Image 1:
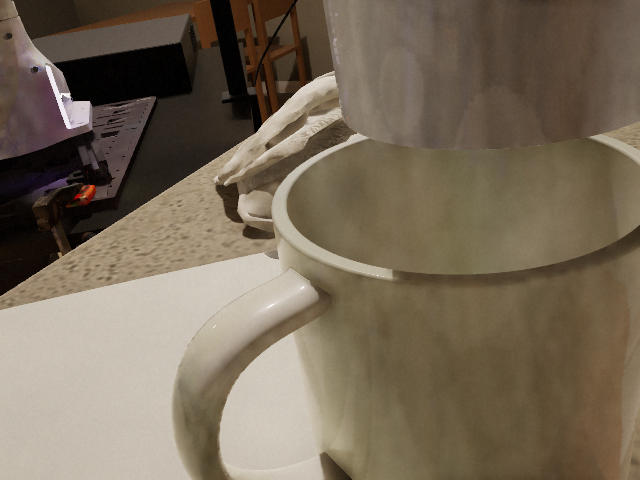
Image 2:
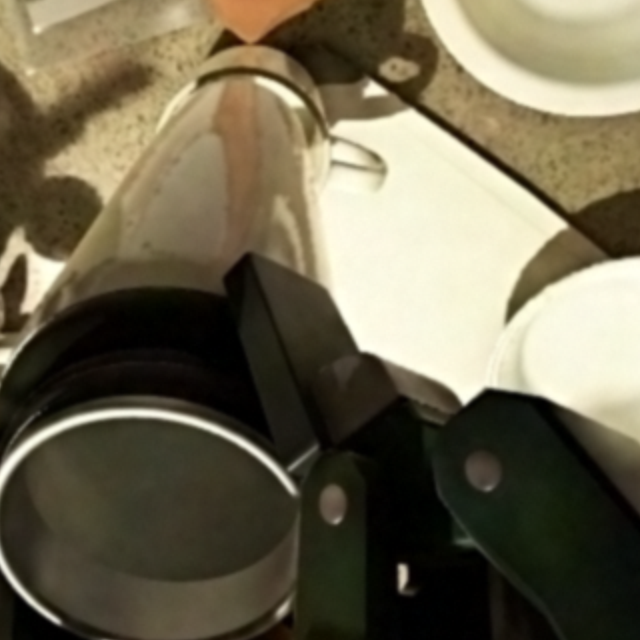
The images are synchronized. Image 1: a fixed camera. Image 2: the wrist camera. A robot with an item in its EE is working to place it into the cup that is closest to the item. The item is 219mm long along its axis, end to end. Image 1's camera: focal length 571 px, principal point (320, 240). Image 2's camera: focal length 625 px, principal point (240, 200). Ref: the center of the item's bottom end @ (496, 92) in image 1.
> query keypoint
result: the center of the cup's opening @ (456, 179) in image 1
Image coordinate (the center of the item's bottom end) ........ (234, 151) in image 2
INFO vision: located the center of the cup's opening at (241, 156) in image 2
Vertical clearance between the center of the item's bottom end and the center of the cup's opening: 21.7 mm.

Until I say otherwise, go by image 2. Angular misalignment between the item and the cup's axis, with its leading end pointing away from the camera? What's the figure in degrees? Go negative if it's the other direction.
-1
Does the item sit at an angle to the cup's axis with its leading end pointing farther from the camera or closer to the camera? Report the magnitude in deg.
closer, 1°
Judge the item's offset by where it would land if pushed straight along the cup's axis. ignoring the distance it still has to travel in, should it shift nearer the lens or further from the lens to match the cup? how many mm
further from the lens, 8.3 mm
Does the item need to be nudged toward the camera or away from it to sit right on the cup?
Away from it
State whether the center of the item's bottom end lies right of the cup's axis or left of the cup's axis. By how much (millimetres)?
left, 4.1 mm
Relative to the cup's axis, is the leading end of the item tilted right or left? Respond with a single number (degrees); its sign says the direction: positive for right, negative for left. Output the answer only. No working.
-1
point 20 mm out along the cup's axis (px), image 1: (455, 99)
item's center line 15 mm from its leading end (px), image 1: (495, 21)
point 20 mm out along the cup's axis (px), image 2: (239, 168)
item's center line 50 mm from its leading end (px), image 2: (227, 185)
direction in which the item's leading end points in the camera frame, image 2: [0.05, -0.36, 0.93]
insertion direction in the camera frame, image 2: [0.07, -0.34, 0.94]
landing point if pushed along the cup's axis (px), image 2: (237, 140)
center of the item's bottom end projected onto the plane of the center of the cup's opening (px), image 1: (494, 182)
